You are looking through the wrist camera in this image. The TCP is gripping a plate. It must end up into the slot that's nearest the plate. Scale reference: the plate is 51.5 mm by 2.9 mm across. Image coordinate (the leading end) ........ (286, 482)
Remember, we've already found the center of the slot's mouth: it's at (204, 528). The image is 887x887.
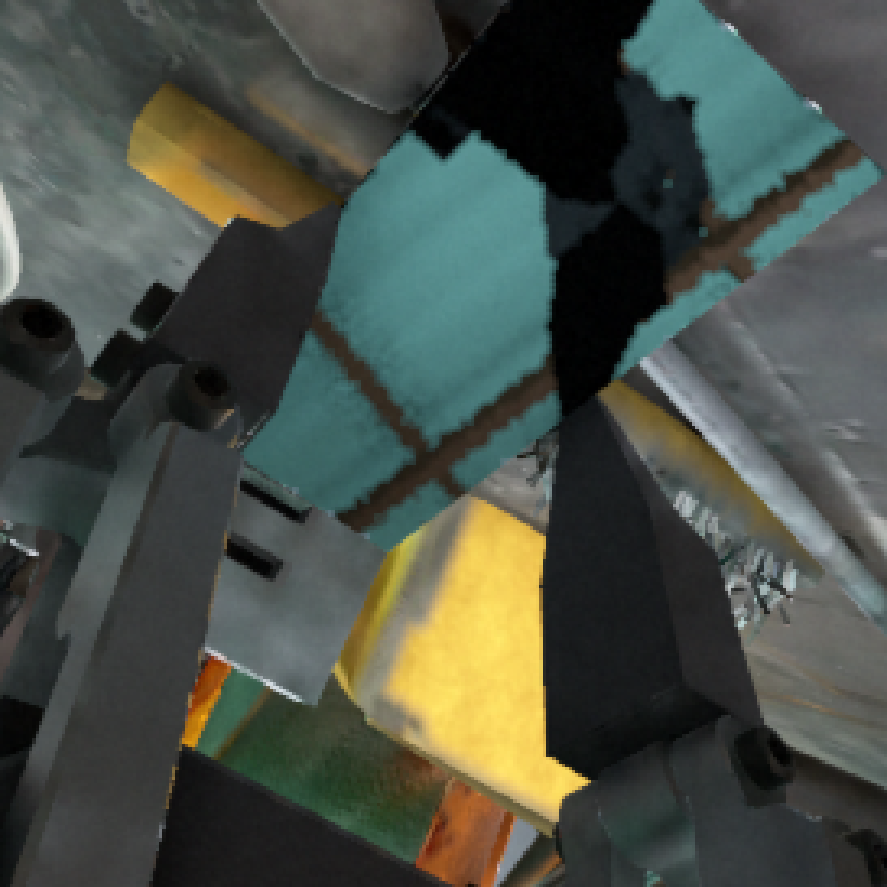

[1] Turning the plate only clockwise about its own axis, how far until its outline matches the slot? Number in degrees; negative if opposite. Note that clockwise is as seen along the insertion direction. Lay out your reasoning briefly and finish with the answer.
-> Across its leading end, its midline runs from (178, 413) to (387, 546)
Matched to the slot, that would run from (179, 411) to (387, 548)
So it's rolled about 1° counterclockwise
So: +1
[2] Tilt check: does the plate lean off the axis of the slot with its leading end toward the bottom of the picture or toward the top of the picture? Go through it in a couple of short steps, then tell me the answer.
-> Leading end at (286, 482)
50 mm back along its center line: (443, 331)
If it were straight, that would be at (366, 426)
The difference has a component of 115.6 px toward the top of the picture
At about 6.23 px/mm, that's 115.6 / 6.23 = 18.6 mm
Its tail end leans asin(18.6 / 50) = 22° that way, so its leading end points toward the bottom of the picture
So: down
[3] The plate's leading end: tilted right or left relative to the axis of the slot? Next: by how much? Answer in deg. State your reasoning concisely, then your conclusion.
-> Leading end at (286, 482)
50 mm back along its center line: (443, 331)
If it were straight, that would be at (366, 426)
The difference has a component of 94.0 px right
At about 6.11 px/mm, that's 94.0 / 6.11 = 15.4 mm
Its tail end leans asin(15.4 / 50) = 18° that way, so its leading end points left
So: 18 degrees left
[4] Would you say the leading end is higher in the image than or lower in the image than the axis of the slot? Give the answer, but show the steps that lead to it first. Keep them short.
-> Leading end at (286, 482), slot at (204, 528)
Gap along the axis ≈ 109.8 mm
Pushed straight in, it lands at (208, 536)
Its miss has a component of 7.5 px toward the bottom of the picture
Scale that way ≈ 3.19 px/mm
Offset = 7.5 / 3.19 = 2.4 mm
So: lower
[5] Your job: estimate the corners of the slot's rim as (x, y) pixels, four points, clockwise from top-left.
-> (133, 474), (284, 561), (273, 582), (120, 495)
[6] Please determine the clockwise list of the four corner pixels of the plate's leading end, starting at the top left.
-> (181, 408), (388, 541), (386, 552), (175, 417)
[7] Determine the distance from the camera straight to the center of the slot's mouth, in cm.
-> 27.1 cm
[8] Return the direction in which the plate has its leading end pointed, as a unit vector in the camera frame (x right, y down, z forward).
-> [-0.57, 0.59, 0.57]
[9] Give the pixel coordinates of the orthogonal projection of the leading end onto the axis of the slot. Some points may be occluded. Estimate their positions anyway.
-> (279, 469)
